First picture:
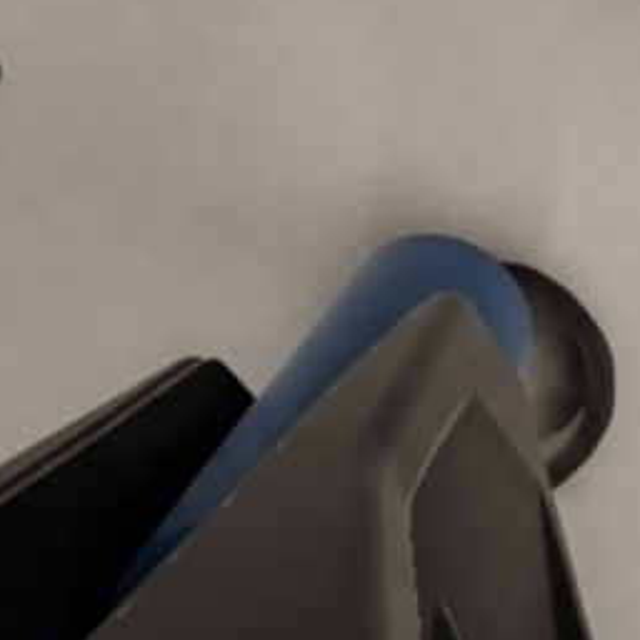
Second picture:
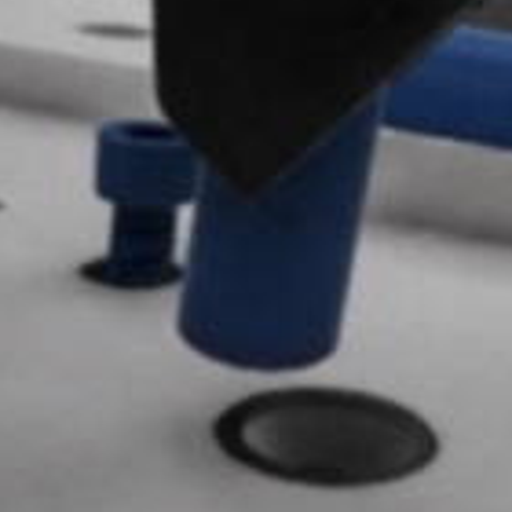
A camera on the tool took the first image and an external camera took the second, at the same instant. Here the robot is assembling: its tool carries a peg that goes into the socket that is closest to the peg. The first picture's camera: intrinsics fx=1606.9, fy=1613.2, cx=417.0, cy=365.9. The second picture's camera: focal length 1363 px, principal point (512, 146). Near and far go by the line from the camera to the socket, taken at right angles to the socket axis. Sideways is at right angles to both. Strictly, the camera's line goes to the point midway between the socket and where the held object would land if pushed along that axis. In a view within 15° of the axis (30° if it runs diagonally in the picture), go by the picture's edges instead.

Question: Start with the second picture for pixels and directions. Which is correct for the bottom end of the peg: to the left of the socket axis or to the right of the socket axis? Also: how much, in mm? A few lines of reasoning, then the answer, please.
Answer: Leading end at (257, 334), socket at (329, 433)
Gap along the axis ≈ 9.2 mm
Pushed straight in, it lands at (250, 420)
Its miss has a component of 79.9 px left
Scale that way ≈ 10.08 px/mm
Offset = 79.9 / 10.08 = 7.9 mm
Final answer: left, 7.9 mm
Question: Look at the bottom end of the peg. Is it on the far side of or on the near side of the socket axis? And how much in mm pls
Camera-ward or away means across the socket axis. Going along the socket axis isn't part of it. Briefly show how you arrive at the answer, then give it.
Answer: The second picture: leading end at (257, 334), socket at (329, 433)
The first picture: leading end at (435, 326), socket at (490, 383)
Let g be the gap along the axis, d the offset away from the second picture's camera, and s the offset to the right in the second picture
s ≈ -7.9 mm
In the second picture it looks 8.9 mm out along the axis: 0.9 g + 0.43 d + 0.01 s = 8.9
In the first picture it looks -2.1 mm out along the axis: 0.33 g - 0.82 d + 0.47 s = -2.1
Solving: g = 9.2 mm, d = 1.7 mm
Final answer: far side, 1.7 mm
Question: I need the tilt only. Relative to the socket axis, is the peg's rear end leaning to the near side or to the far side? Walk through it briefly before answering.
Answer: If it were straight, the peg would be seen about 68° from end-on
It's seen about 63° from end-on
Its rear end leans 68 - 63 = 5° to the near side, so its leading end points to the far side
Final answer: near side
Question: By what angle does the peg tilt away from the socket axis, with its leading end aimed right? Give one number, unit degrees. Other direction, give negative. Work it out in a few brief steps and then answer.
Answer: Leading end at (257, 334)
10 mm back along its center line: (272, 242)
If it were straight, that would be at (266, 238)
The difference has a component of 6.6 px right
At about 10.46 px/mm, that's 6.6 / 10.46 = 0.6 mm
Its rear end leans asin(0.6 / 10) = 3° that way, so its leading end points left
Final answer: -3
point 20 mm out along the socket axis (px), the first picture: (450, 461)
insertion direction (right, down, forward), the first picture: [0.19, -0.28, 0.94]
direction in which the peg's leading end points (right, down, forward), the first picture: [0.22, -0.37, 0.90]
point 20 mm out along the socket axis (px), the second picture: (349, 243)
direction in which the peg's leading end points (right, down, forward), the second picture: [-0.20, 0.94, 0.29]
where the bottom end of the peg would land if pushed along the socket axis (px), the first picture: (455, 299)
